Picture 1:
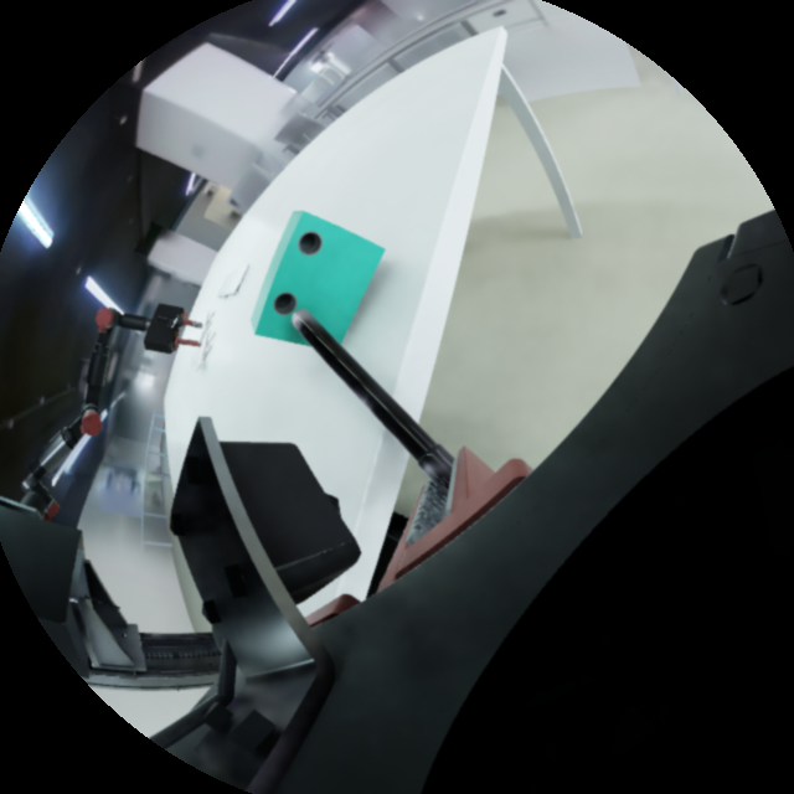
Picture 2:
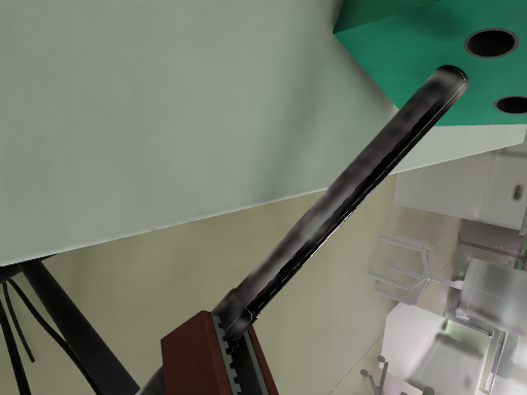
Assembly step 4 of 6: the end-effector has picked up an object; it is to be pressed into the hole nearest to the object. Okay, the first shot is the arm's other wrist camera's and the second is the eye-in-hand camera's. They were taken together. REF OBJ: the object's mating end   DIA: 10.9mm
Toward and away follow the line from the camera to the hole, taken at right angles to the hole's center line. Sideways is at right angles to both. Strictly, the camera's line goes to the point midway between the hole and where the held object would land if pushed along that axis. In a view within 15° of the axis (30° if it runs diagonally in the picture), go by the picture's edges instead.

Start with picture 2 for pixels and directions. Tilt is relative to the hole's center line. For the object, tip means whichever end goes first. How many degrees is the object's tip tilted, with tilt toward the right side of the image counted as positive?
24.1°
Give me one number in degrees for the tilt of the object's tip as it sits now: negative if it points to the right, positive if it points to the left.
-24.1°
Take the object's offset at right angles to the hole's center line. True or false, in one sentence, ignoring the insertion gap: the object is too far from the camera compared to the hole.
True, it is too far from the camera.
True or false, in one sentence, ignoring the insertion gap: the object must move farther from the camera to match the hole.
False, it must not move farther from the camera.
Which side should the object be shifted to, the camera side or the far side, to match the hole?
The camera side, 1 mm.
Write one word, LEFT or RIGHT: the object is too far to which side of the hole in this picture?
LEFT
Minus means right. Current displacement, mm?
6 mm
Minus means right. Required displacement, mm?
-6 mm
